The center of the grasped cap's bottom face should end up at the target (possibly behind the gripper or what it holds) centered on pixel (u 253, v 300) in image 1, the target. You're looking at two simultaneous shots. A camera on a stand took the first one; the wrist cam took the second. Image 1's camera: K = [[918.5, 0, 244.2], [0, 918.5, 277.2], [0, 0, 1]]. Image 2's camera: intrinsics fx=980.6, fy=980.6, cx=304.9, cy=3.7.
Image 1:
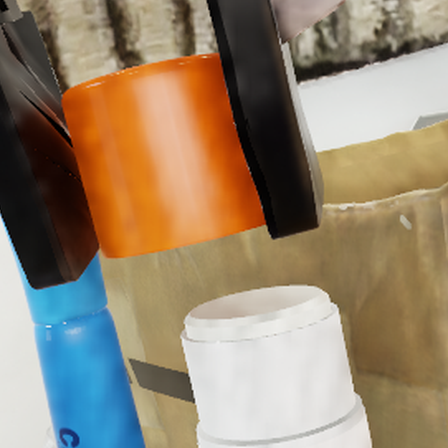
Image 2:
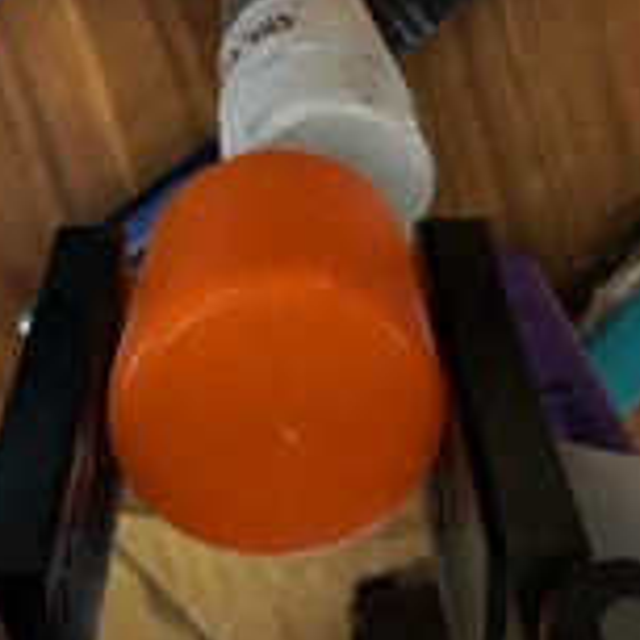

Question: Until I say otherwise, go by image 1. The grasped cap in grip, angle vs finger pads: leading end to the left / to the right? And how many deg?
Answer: 0°
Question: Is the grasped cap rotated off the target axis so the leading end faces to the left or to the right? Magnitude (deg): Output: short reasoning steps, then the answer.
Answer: Leading end at [191, 237]
20 mm back along its center line: [161, 107]
If it were straight, that would be at [164, 106]
The difference has a component of 3.6 px to the left
At about 6.71 px/mm, that's 3.6 / 6.71 = 0.5 mm
Its tail end leans asin(0.5 / 20) = 1° that way, so its leading end points to the right
=> 1° right
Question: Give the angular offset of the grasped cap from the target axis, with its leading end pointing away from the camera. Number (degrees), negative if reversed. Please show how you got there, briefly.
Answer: If it were straight, the grasped cap would be seen about 84° from end-on
It's seen about 86° from end-on
Its tail end leans 86 - 84 = 2° further from the camera, so its leading end points nearer to the camera
=> -2
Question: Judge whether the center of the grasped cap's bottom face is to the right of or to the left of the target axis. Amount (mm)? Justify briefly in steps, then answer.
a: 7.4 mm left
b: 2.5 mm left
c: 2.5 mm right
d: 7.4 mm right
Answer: Leading end at [191, 237], target at [253, 300]
Gap along the axis ≈ 11.7 mm
Pushed straight on, it lands at [207, 311]
Its miss has a component of 47.7 px to the left
Scale that way ≈ 6.46 px/mm
Offset = 47.7 / 6.46 = 7.4 mm
=> a
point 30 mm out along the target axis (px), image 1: [215, 108]
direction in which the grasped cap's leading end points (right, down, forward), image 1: [0.22, 0.97, 0.13]
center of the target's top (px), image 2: [332, 197]
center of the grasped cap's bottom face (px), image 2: [277, 270]
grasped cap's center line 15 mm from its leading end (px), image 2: [281, 352]
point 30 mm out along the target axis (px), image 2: [371, 352]
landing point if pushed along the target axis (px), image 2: [271, 217]
